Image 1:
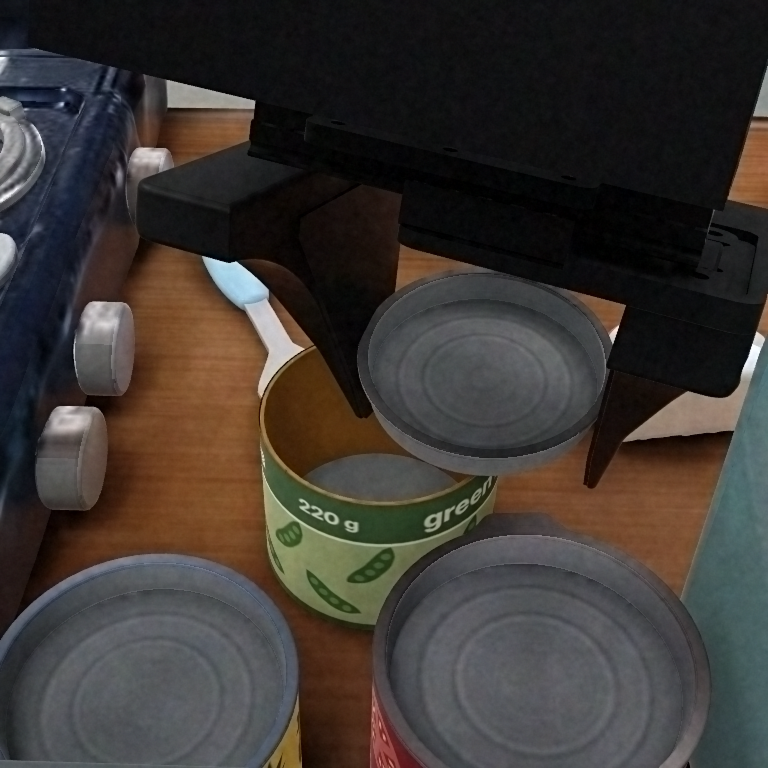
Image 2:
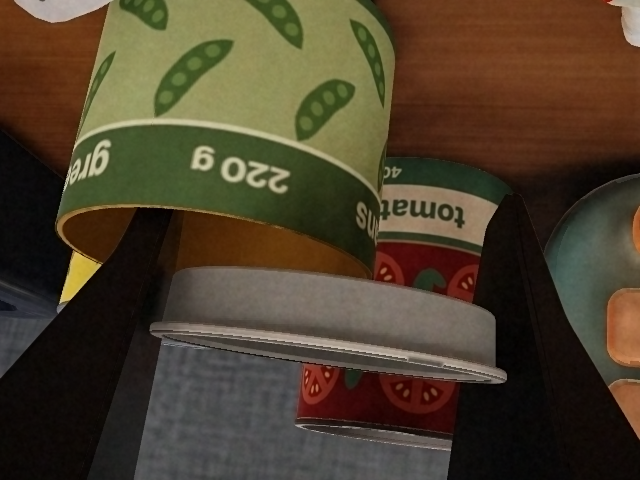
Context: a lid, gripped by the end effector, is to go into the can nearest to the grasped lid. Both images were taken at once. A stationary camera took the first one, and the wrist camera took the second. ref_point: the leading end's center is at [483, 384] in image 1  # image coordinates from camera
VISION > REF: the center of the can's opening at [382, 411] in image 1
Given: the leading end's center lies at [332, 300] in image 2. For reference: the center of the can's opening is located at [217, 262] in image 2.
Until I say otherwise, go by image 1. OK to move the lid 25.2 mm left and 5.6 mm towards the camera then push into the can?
No. Tilt the lid's rear end 5° away from the camera, pivoting on its leading end. Then make that move, and slide it straight in.

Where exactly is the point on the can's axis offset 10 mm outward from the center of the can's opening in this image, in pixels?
[382, 383]

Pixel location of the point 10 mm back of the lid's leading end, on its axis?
[485, 357]

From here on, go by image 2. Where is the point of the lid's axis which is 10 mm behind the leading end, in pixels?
[325, 354]

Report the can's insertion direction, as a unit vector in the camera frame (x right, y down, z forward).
[0.13, -0.94, 0.30]

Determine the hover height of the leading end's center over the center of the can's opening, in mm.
6.7 mm

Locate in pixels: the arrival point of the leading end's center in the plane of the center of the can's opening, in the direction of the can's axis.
[337, 265]

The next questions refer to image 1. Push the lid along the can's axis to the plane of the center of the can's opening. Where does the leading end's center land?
[481, 402]

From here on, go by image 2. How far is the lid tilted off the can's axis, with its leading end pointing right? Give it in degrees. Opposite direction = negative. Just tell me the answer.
0
